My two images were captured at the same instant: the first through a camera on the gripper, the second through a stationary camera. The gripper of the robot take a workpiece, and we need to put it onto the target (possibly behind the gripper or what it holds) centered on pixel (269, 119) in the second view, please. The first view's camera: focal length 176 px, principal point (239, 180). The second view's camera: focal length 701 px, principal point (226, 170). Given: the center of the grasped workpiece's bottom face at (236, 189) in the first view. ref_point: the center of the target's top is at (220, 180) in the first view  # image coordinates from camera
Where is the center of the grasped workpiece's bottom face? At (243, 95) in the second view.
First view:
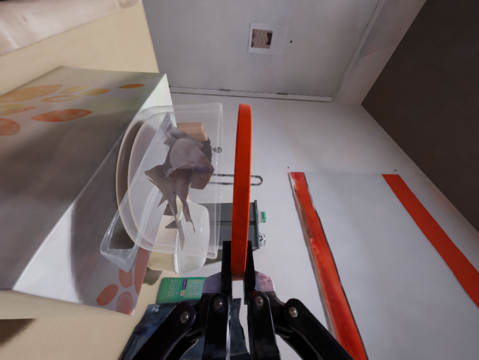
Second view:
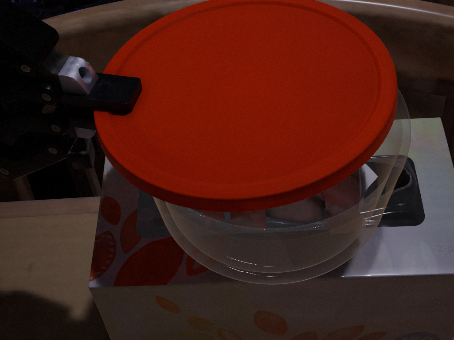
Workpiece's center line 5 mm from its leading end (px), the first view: (241, 189)
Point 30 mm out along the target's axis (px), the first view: (248, 181)
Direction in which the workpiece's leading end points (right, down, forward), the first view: [-1.00, -0.04, 0.01]
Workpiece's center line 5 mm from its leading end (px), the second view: (242, 87)
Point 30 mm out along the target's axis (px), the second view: (269, 79)
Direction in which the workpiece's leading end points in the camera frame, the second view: [0.12, 0.66, 0.74]
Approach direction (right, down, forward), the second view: [0.06, 0.62, 0.78]
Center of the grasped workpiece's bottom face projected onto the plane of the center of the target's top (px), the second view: (244, 116)
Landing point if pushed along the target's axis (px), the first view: (219, 189)
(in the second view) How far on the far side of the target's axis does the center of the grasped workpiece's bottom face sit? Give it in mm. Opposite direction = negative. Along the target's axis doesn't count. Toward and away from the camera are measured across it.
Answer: 2.3
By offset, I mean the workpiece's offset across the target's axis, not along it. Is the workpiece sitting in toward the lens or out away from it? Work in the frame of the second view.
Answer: out
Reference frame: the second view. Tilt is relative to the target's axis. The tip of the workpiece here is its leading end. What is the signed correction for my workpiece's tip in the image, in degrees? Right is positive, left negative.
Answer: -4°
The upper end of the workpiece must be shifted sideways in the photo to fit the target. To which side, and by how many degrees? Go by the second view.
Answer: Right, 4°
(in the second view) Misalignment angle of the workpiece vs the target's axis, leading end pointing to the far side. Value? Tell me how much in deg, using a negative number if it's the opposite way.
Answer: -3
